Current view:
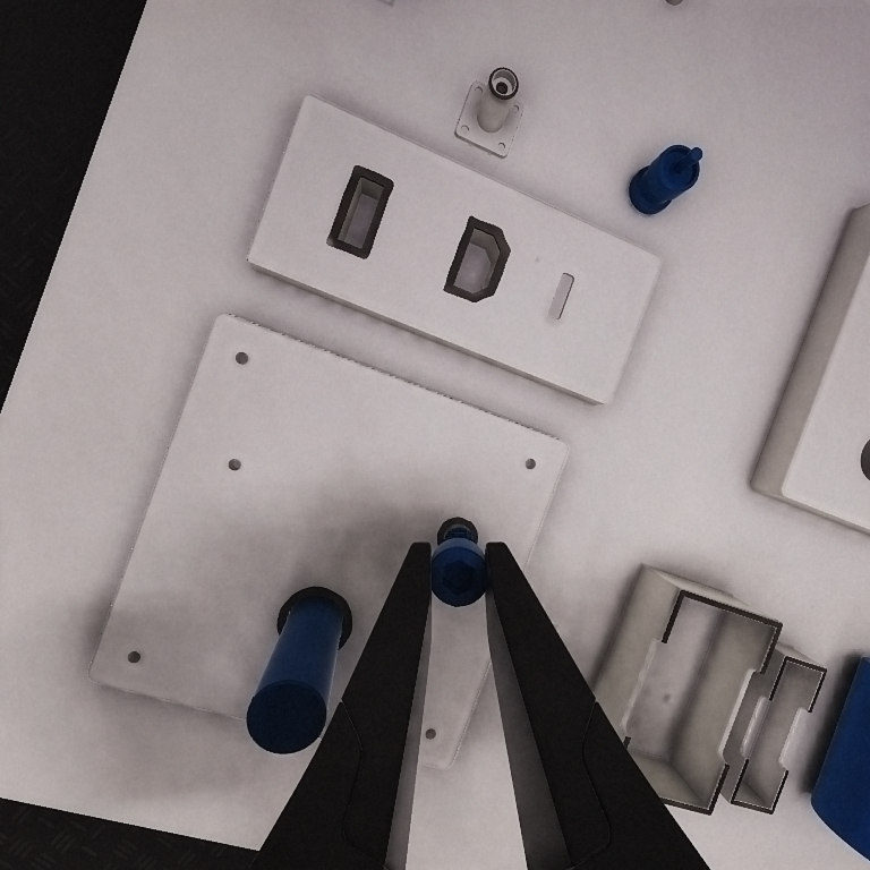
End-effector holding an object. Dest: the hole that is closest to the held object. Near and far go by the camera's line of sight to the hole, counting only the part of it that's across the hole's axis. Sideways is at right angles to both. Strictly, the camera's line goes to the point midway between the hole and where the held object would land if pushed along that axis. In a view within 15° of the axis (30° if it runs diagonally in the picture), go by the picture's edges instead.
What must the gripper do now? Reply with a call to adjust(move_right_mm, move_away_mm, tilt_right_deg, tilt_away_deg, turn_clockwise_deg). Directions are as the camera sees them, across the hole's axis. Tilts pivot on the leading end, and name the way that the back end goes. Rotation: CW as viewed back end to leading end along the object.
adjust(0.2, 3.5, 8, 8, 0)

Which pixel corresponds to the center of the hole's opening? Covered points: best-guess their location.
(457,537)

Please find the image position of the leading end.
(459,541)

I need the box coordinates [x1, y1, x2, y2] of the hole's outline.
[443, 524, 471, 551]

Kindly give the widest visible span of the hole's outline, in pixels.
29 px

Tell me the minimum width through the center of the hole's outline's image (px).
27 px

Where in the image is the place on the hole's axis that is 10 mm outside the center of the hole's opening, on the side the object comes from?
(464,548)

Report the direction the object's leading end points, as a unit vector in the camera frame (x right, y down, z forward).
[0.06, -0.02, 1.00]

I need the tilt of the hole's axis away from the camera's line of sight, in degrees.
20°

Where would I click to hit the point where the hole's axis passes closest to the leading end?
(466,551)

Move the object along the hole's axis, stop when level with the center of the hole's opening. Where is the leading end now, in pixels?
(451,528)
